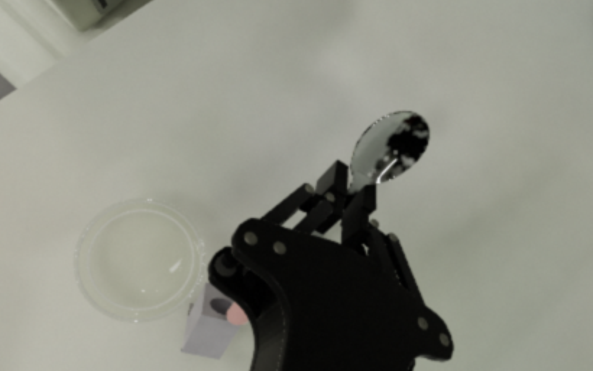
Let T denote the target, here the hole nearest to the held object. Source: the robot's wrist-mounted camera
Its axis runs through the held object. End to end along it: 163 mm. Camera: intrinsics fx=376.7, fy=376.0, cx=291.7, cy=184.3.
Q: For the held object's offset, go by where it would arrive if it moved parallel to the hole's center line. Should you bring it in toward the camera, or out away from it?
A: Out away from it

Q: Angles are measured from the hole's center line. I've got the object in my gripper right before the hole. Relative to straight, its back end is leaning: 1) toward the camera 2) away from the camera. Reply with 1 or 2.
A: 1

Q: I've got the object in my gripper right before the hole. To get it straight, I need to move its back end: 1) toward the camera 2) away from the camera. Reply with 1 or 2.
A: 2

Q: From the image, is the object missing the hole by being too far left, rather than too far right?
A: No

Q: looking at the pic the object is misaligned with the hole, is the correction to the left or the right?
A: to the left

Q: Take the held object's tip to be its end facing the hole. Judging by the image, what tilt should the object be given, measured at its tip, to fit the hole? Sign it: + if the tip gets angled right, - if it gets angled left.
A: 8°
